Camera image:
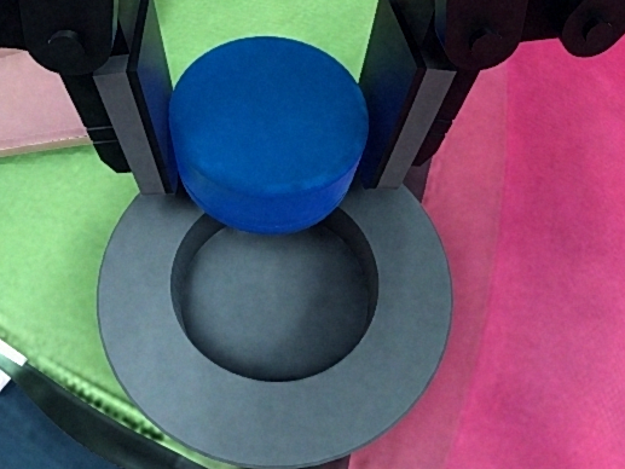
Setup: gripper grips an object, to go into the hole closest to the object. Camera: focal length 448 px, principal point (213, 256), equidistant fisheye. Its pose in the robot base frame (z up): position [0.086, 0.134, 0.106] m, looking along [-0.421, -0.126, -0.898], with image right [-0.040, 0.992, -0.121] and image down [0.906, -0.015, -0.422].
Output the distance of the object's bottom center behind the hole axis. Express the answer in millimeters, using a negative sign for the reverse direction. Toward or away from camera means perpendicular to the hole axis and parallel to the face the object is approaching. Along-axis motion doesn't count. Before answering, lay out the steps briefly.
Bottom at (265, 153), hole at (275, 276)
Gap along the axis ≈ 3.5 mm
Pushed straight in, it lands at (266, 162)
Its miss has a component of 113.7 px away from the viewer
Scale that way ≈ 3.97 px/mm
Offset = 113.7 / 3.97 = 28.6 mm
Answer: 28.6
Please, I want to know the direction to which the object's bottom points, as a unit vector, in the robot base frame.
[-0.13, -0.07, -0.99]
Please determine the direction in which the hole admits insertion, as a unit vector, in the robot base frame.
[0.00, 0.00, -1.00]
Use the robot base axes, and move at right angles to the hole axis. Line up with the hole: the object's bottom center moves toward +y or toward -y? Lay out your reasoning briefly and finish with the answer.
Move to the right ≈ 1.5 mm, along [0.00, 1.00, 0.00]
Move away from the viewer ≈ -28.6 mm, along [-1.00, 0.00, 0.00]
y: 1.5 × 1.0 + -28.6 × 0.0 = 1.5 mm
Answer: +y
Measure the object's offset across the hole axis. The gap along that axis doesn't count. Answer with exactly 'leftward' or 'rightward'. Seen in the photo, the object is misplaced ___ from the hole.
leftward
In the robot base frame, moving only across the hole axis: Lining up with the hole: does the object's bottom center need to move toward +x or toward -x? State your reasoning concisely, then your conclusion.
Move to the right ≈ 1.5 mm, along [0.00, 1.00, 0.00]
Move away from the viewer ≈ -28.6 mm, along [-1.00, 0.00, 0.00]
x: 1.5 × 0.0 + -28.6 × -1.0 = 28.6 mm
Answer: +x
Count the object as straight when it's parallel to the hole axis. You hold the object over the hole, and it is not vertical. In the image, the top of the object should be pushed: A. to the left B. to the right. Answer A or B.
A
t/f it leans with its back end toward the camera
true
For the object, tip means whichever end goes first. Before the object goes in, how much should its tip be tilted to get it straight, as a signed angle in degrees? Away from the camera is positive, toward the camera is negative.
-7°
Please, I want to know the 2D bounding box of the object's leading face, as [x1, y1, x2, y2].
[177, 85, 351, 236]
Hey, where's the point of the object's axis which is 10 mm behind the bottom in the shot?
(268, 129)
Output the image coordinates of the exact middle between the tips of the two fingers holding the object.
(269, 140)
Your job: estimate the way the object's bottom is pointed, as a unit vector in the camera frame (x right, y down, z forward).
[0.06, 0.30, 0.95]
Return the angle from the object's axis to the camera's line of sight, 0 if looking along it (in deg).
31
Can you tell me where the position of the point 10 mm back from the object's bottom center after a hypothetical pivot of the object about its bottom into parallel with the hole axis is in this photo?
(264, 124)
